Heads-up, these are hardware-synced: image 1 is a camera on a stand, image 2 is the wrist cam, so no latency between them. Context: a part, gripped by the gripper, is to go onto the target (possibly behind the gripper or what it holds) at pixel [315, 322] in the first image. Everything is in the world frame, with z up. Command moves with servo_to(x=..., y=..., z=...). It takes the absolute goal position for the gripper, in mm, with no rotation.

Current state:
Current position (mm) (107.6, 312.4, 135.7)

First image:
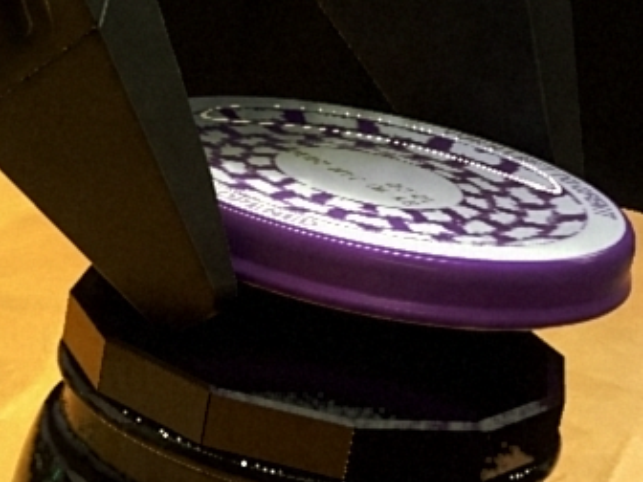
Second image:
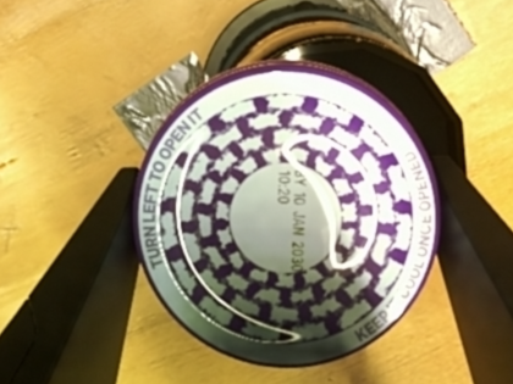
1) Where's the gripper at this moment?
(107.6, 312.4, 135.7)
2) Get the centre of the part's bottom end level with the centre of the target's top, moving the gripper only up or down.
servo_to(x=107.6, y=312.4, z=127.3)
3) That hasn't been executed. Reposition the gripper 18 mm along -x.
servo_to(x=89.6, y=312.4, z=135.7)
